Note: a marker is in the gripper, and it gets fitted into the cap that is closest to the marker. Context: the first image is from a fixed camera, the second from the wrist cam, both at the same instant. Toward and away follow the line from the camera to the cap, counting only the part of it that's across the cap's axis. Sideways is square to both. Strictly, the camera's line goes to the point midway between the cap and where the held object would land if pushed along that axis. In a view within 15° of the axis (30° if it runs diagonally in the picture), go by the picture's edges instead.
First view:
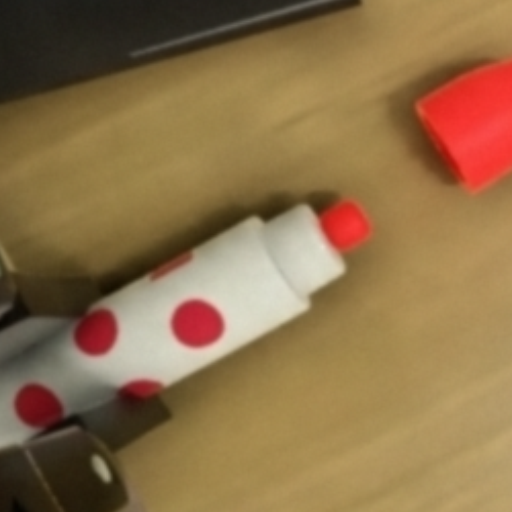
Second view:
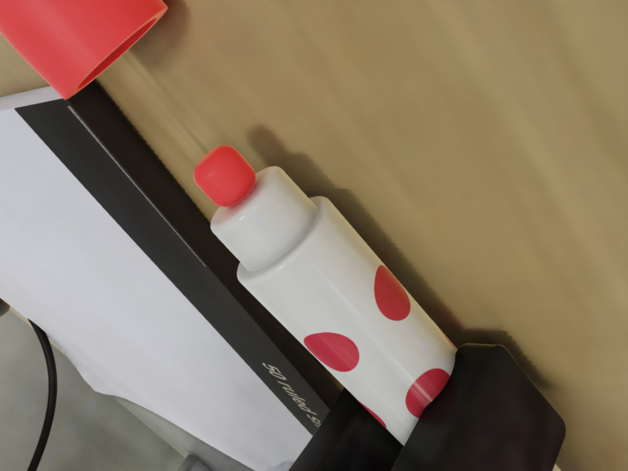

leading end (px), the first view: (364, 214)

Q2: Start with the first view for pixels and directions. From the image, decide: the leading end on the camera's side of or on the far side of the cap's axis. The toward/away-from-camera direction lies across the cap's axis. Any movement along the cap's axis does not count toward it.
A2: camera's side

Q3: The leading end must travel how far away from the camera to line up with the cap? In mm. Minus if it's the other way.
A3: +2.0
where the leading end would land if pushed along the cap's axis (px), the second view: (112, 55)
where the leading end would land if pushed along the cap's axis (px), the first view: (452, 160)

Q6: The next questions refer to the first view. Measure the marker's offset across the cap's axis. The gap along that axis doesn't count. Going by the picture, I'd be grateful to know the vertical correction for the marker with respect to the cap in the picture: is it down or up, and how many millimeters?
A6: Up, 2.4 mm
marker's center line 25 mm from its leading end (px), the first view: (229, 291)
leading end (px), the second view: (206, 156)
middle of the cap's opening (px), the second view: (116, 53)
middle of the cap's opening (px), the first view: (443, 148)
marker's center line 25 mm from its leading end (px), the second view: (324, 284)

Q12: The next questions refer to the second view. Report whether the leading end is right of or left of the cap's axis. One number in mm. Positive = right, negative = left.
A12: -0.5
